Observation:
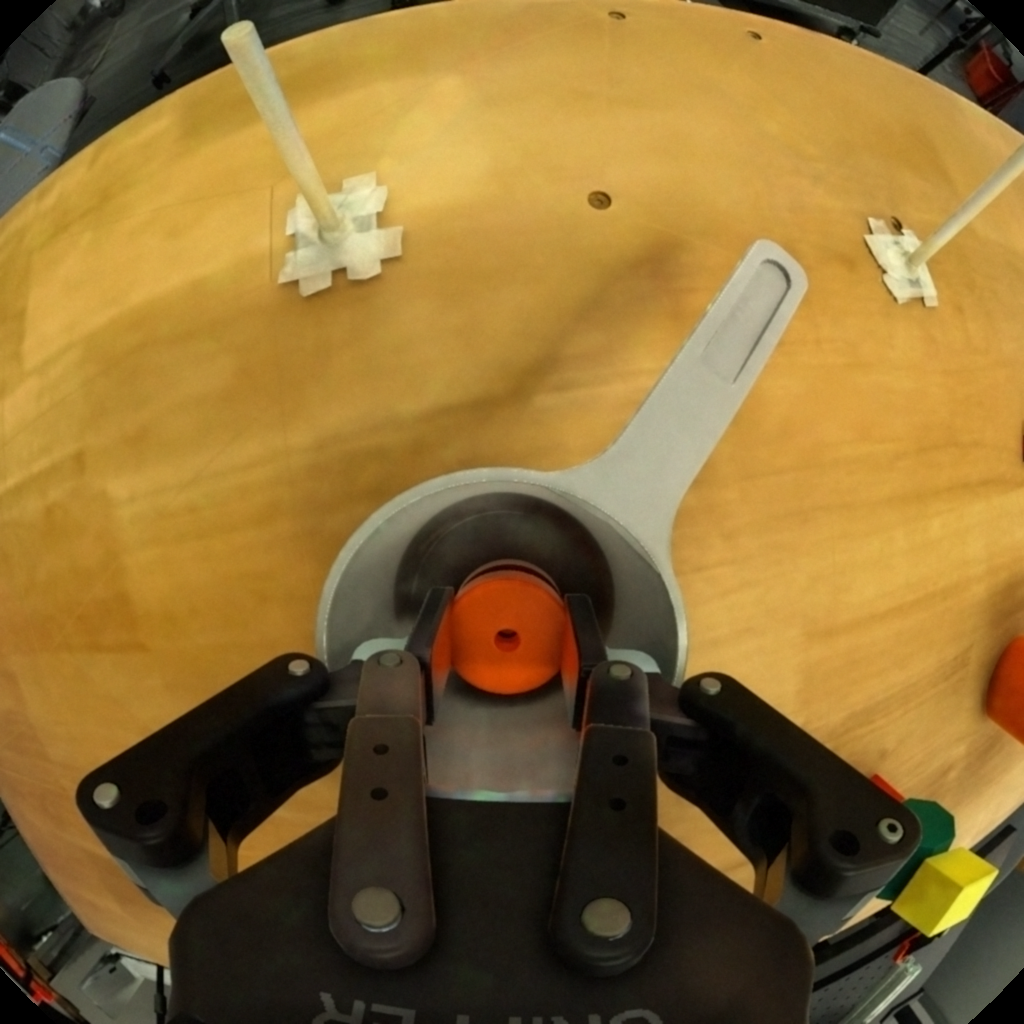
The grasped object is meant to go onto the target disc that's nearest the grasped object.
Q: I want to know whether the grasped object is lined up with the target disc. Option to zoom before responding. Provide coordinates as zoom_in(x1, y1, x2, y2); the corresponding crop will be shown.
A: zoom_in(430, 510, 670, 750)
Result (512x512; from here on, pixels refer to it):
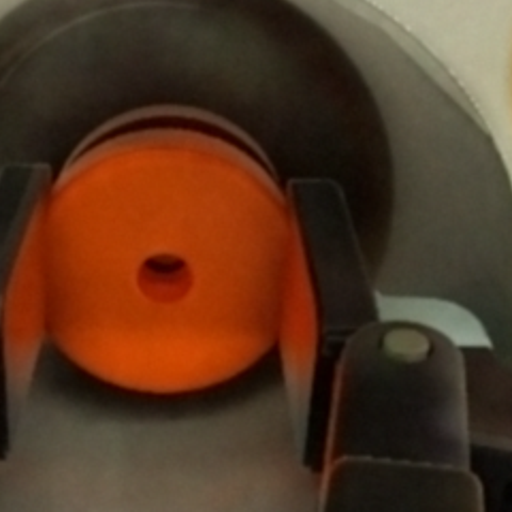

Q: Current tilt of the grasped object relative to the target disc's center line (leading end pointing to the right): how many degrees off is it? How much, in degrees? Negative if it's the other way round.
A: 0

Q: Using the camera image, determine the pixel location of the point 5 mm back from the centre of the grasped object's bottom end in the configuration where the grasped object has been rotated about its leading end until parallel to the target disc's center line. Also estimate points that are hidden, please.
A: (164, 260)

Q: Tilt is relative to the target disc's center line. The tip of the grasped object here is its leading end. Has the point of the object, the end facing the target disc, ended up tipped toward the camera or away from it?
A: Toward the camera

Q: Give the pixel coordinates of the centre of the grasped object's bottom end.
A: (164, 249)

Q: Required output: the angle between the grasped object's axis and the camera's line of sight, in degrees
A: 23

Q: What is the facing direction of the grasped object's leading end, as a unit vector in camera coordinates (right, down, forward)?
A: [0.00, -0.16, 0.99]

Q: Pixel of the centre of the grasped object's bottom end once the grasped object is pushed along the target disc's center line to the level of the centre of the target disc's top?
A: (165, 237)

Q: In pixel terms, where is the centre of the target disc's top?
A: (167, 237)

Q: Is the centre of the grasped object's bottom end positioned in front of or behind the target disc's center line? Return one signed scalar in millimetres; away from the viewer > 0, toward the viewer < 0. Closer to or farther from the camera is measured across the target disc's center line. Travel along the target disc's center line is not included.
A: 0.0

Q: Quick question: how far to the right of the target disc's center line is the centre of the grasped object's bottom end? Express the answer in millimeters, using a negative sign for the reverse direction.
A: -0.4
